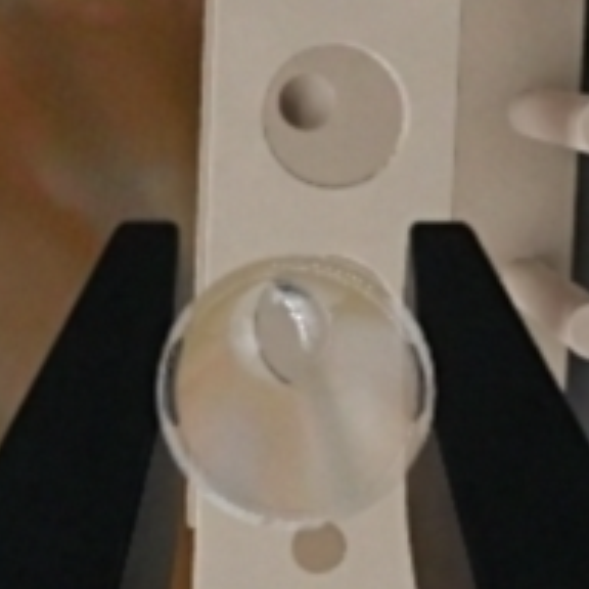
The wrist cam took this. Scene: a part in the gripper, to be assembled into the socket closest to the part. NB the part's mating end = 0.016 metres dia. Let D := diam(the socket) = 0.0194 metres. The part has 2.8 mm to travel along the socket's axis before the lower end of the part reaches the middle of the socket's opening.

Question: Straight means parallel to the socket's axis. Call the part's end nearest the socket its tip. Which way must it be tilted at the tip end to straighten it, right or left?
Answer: left
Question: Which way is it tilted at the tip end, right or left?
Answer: right
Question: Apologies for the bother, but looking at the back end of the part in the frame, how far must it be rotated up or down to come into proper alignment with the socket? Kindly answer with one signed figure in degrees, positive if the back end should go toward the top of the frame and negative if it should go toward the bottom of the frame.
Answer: -6°
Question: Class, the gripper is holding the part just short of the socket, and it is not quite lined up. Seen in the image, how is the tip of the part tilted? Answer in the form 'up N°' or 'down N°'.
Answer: down 6°
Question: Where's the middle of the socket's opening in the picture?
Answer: (327, 325)
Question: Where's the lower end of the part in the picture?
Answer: (280, 330)
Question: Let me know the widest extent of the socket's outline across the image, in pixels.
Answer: 143 px
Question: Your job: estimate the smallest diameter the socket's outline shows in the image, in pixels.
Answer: 140 px
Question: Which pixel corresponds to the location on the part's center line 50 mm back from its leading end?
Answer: (282, 339)
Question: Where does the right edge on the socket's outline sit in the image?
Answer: (398, 325)
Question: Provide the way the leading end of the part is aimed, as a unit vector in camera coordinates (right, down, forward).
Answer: [-0.04, 0.01, 1.00]
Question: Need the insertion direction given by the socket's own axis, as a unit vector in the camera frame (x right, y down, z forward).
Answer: [-0.07, -0.10, 0.99]
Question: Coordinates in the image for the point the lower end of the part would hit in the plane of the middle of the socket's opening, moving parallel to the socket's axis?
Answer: (279, 327)
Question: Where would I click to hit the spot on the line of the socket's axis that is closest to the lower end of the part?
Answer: (328, 328)
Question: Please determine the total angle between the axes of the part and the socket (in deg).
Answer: 6 deg
